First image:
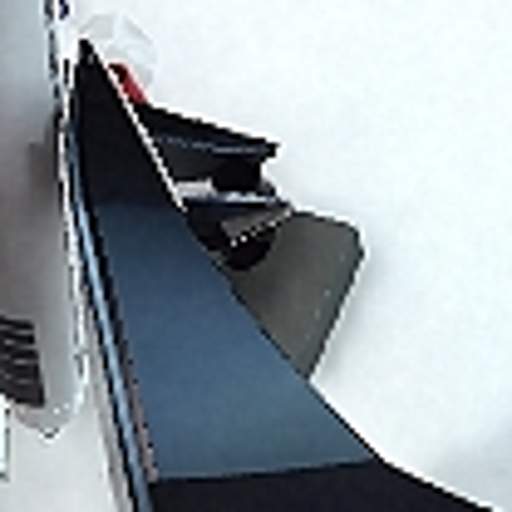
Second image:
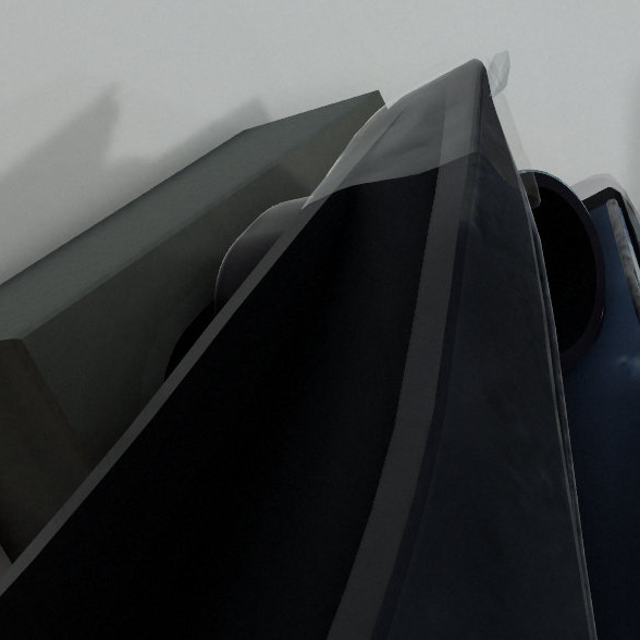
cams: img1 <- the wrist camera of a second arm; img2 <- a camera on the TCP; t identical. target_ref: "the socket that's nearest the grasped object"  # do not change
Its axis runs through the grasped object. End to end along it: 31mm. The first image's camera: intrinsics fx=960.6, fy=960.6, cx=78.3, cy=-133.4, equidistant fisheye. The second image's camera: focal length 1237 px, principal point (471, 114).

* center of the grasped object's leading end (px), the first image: (259, 217)
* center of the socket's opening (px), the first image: (245, 242)
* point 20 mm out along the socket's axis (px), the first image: (232, 217)
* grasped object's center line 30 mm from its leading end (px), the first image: (238, 176)
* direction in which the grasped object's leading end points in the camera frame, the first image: [0.35, 0.69, 0.63]
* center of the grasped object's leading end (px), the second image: (283, 295)
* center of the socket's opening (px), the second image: (251, 387)
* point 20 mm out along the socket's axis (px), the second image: (400, 376)
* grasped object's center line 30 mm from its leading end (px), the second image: (539, 260)
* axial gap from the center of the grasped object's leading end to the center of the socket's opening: 6.8 mm
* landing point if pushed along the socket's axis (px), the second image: (237, 302)
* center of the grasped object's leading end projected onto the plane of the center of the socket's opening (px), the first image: (263, 225)
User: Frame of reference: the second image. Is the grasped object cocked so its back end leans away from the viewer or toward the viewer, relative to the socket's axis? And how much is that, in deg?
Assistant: 0°
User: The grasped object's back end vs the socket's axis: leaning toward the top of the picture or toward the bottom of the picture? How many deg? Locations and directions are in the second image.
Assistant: 0°
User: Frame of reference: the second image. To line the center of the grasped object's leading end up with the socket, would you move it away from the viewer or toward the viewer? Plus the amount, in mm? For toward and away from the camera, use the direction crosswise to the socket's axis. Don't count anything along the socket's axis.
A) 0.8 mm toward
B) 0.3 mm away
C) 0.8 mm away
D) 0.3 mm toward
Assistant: C
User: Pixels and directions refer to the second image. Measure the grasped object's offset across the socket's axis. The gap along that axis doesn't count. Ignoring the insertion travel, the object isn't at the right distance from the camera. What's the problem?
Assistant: It's too close to the camera.
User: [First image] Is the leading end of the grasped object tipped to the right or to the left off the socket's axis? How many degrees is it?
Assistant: 0°
